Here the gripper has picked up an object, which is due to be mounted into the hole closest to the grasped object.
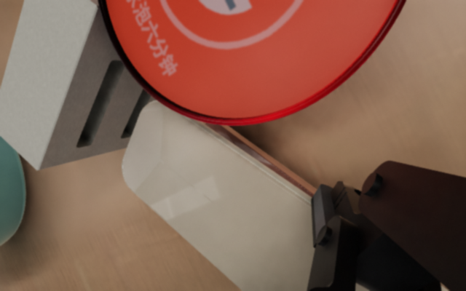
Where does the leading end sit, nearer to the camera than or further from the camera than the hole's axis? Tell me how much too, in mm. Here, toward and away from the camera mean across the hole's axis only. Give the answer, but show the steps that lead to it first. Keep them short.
Leading end at (135, 135), hole at (100, 106)
Gap along the axis ≈ 25.6 mm
Pushed straight in, it lands at (100, 107)
Its miss has a component of 0.6 px further from the camera
Scale that way ≈ 1.18 px/mm
Offset = 0.6 / 1.18 = 0.5 mm
Final answer: further, 0.5 mm
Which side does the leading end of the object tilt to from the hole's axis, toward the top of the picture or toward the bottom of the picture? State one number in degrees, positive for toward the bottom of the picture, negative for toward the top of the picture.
1
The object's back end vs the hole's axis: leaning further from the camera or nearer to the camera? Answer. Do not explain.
nearer
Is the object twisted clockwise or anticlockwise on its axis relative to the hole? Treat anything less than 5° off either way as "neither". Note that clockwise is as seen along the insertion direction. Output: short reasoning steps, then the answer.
Across its leading end, its midline runs from (123, 164) to (147, 103)
Matched to the hole, that would run from (124, 164) to (147, 103)
So it's rolled about 1° clockwise
Final answer: neither
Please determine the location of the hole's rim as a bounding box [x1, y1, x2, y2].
[75, 59, 127, 148]
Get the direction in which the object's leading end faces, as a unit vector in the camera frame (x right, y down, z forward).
[-0.77, -0.52, 0.37]
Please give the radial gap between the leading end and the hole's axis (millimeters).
0.6 mm
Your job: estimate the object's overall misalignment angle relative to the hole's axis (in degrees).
10°
